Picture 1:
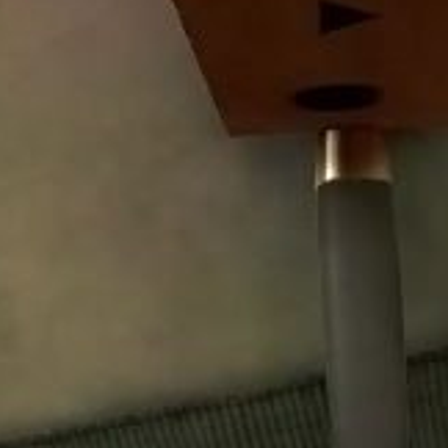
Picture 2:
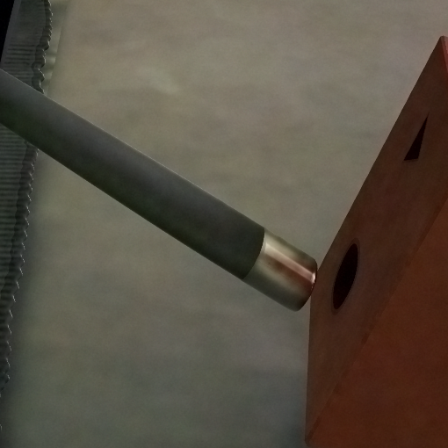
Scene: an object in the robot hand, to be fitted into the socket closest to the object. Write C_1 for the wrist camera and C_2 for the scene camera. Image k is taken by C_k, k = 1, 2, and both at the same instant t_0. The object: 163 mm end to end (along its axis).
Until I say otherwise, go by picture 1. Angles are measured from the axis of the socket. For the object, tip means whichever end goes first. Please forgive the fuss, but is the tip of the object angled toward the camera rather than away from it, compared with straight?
No
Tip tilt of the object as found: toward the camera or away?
As found, the tip is tilted 9° away from the camera.
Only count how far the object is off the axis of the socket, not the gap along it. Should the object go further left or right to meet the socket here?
left
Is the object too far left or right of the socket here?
right
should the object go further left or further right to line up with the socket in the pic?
further left
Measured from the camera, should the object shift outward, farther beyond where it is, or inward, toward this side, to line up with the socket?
Inward
